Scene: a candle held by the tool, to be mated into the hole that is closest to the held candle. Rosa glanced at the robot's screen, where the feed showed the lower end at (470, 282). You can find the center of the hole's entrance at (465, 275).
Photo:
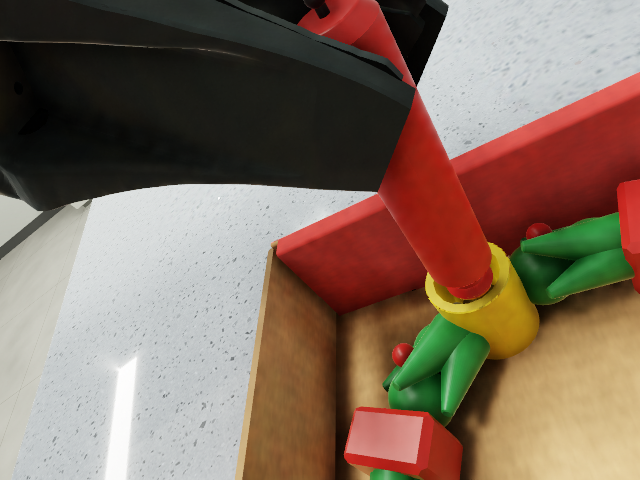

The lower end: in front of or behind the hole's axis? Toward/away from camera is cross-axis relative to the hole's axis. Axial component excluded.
In front
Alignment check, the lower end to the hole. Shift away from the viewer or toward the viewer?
Away
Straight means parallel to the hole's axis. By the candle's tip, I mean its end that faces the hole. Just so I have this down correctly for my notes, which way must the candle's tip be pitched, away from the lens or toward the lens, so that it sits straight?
Toward
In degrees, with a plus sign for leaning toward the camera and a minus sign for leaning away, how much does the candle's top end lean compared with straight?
+3°
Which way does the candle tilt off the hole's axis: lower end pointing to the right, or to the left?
Left
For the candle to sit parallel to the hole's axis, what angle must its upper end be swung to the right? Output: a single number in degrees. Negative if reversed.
-3
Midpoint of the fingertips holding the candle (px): (415, 95)
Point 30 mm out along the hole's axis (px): (418, 205)
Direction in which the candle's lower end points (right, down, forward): [0.50, 0.59, 0.64]
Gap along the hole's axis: 2 mm
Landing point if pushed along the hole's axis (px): (474, 286)
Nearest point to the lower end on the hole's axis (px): (462, 270)
